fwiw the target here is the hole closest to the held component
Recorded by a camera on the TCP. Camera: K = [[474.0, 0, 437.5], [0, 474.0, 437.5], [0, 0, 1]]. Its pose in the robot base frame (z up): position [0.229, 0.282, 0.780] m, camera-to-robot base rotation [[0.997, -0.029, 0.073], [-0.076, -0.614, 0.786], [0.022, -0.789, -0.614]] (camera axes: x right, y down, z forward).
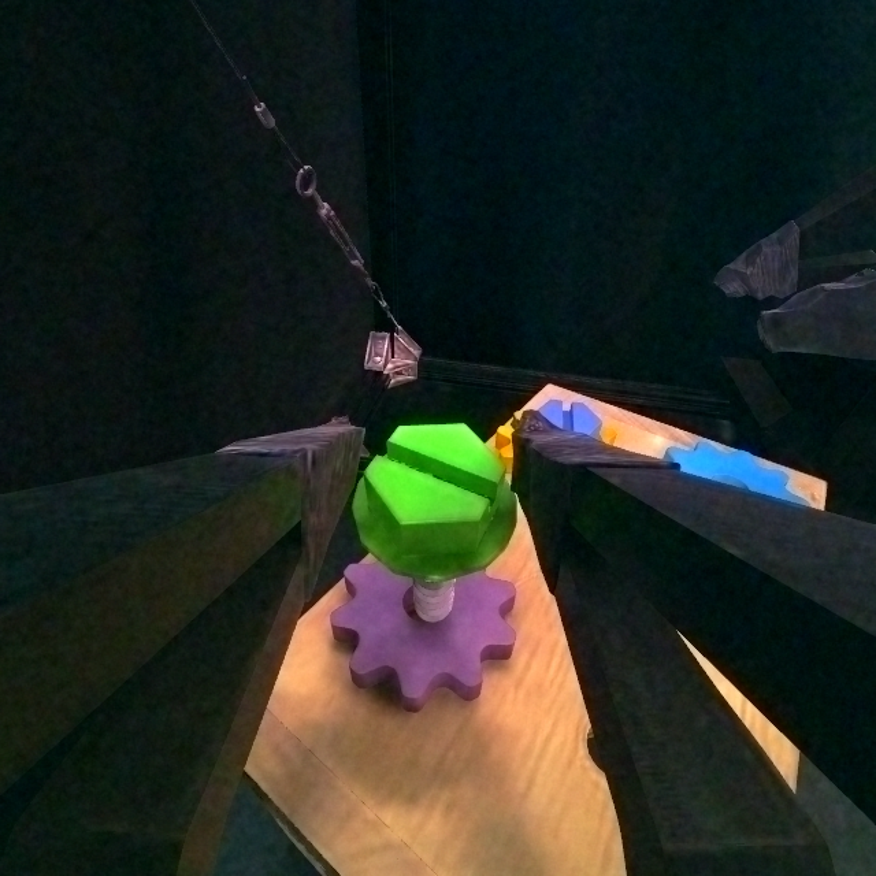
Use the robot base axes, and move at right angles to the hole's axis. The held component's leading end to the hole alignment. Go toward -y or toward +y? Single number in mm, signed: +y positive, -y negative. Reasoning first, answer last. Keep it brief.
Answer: Move to the right ≈ -2.2 mm, along [1.00, -0.08, 0.00]
Move further from the camera ≈ 3.1 mm, along [0.08, 1.00, 0.00]
y: -2.2 × -0.08 + 3.1 × 1.0 = 3.3 mm
Answer: 3.3
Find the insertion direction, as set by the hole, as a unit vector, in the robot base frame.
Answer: [0.00, 0.00, -1.00]
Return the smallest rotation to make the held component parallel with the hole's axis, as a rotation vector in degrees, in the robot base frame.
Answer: [-9, 1, 0]
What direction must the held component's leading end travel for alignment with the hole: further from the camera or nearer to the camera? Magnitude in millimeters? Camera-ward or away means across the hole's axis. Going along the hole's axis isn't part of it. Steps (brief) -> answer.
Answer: Lower end at [433, 603], hole at [425, 600]
Gap along the axis ≈ 3.5 mm
Pushed straight in, it lands at [433, 610]
Its miss has a component of 9.6 px nearer to the camera
Scale that way ≈ 3.1 px/mm
Offset = 9.6 / 3.1 = 3.1 mm
Answer: 3.1 mm further
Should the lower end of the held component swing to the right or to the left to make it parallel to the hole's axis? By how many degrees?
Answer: 0 degrees
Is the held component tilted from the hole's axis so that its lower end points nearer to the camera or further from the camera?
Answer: Further
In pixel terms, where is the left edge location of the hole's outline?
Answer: [402, 600]
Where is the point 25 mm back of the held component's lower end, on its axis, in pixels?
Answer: [434, 560]
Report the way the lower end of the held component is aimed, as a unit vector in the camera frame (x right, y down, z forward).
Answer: [-0.01, 0.68, 0.74]
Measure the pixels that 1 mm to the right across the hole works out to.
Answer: 3.4
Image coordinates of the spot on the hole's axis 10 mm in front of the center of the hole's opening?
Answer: [425, 580]
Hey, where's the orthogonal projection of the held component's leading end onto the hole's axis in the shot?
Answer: [425, 593]
